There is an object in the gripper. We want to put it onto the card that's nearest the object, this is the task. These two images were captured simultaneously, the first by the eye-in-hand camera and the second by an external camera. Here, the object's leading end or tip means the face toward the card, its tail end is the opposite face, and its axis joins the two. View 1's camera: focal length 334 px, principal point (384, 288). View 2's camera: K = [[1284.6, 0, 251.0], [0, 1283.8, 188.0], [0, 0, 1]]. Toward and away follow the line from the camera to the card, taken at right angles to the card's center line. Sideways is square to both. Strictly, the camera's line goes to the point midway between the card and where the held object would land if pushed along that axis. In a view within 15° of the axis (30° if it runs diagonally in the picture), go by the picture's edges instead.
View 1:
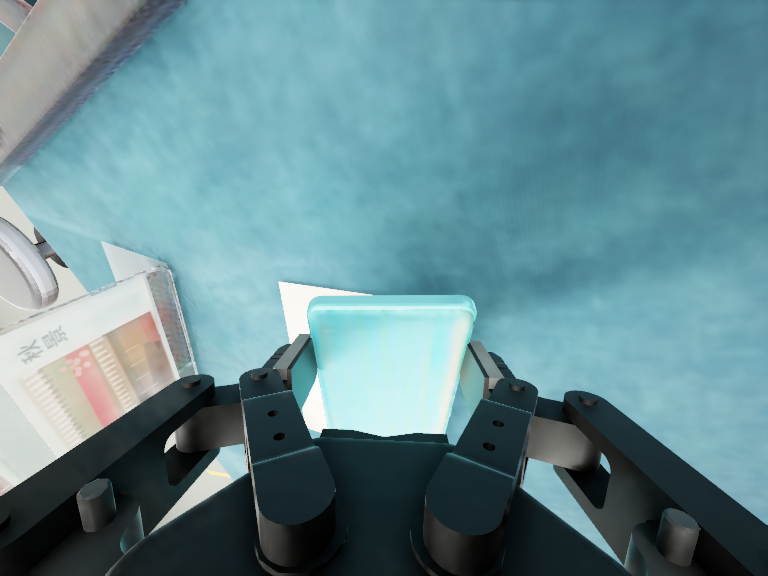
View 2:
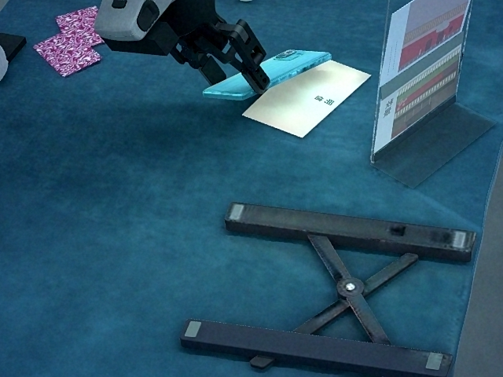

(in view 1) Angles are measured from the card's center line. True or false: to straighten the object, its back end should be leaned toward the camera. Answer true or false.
true

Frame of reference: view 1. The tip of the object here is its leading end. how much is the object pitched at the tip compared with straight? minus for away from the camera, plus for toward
+6°

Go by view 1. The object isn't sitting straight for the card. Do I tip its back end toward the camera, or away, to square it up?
Toward

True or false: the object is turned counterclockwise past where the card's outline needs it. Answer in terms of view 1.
False

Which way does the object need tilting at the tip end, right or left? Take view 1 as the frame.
Right

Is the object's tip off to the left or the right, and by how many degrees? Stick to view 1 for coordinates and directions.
The left, 21°

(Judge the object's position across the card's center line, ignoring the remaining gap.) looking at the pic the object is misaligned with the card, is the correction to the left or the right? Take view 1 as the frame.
to the left

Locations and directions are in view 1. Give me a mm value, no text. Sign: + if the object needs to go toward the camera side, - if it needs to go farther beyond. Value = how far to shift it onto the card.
-36
